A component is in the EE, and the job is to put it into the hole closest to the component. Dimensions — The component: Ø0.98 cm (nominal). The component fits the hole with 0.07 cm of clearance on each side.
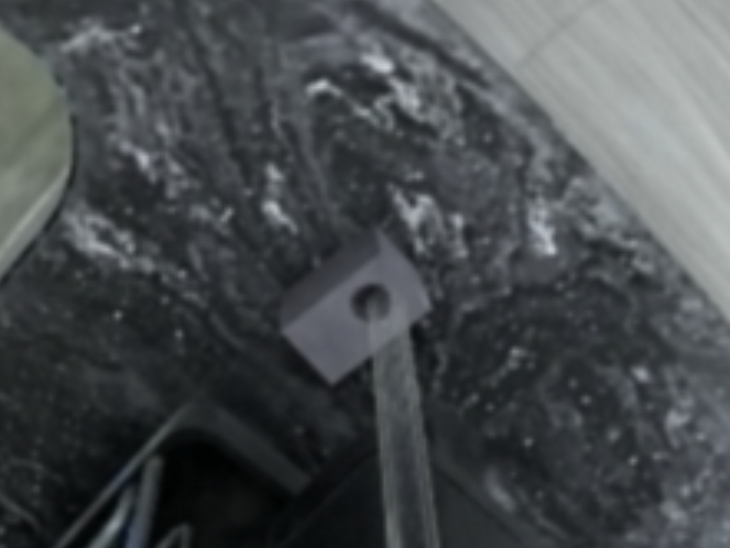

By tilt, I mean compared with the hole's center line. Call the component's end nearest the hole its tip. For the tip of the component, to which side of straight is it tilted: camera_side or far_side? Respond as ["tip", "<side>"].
["tip", "camera_side"]
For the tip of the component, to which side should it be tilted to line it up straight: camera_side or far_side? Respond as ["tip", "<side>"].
["tip", "far_side"]
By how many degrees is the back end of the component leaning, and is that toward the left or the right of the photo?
2°, toward the left.
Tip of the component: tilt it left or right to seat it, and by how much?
Left by 2°
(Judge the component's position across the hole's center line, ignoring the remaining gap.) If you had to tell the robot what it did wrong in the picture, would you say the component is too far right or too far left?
I'd say it's too far right.
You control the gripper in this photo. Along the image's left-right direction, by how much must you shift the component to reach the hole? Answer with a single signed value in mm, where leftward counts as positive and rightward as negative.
+3.9 mm
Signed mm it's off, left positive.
-3.9 mm
